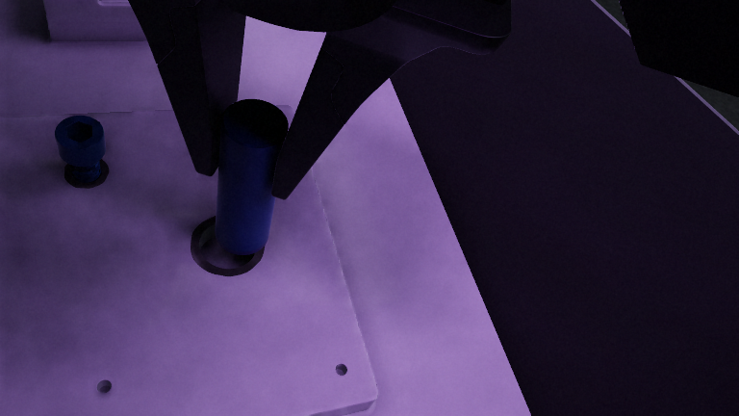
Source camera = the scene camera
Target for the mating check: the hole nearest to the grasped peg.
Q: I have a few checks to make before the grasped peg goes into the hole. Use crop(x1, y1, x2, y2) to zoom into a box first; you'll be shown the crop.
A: crop(120, 70, 380, 330)
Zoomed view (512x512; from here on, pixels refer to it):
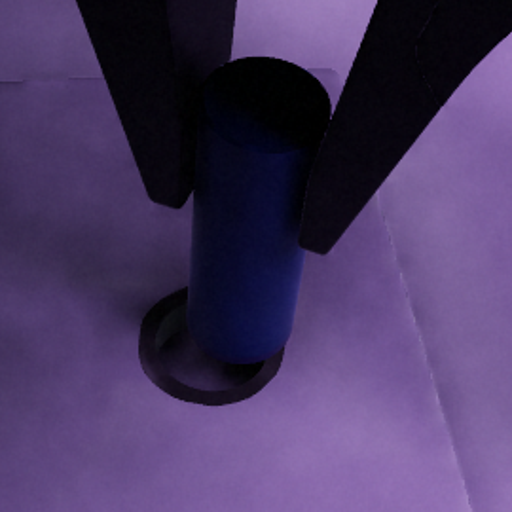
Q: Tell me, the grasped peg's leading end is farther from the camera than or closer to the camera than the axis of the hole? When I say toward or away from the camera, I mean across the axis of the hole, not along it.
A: Farther
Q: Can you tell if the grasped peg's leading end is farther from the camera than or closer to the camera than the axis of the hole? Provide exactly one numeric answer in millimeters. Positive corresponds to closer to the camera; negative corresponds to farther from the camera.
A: -3
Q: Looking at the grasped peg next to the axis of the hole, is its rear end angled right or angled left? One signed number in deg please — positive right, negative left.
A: -1
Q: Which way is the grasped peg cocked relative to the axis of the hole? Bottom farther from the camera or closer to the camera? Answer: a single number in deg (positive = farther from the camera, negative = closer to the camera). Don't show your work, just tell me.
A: 0
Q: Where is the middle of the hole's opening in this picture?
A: [212, 342]
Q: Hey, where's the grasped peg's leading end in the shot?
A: [240, 321]
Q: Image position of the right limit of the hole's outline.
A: [269, 349]
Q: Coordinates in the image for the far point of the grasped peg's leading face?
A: [245, 278]
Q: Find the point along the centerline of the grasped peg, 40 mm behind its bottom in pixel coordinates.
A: [259, 150]
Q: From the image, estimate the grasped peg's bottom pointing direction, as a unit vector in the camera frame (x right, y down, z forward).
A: [-0.22, 0.58, 0.79]
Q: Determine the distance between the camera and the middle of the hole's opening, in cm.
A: 19.6 cm
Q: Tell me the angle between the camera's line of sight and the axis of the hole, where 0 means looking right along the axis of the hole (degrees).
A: 32°
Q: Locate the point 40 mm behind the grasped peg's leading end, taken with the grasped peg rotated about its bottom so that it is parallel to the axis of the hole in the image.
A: [266, 153]
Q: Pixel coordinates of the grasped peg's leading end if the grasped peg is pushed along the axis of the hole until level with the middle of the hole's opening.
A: [238, 329]
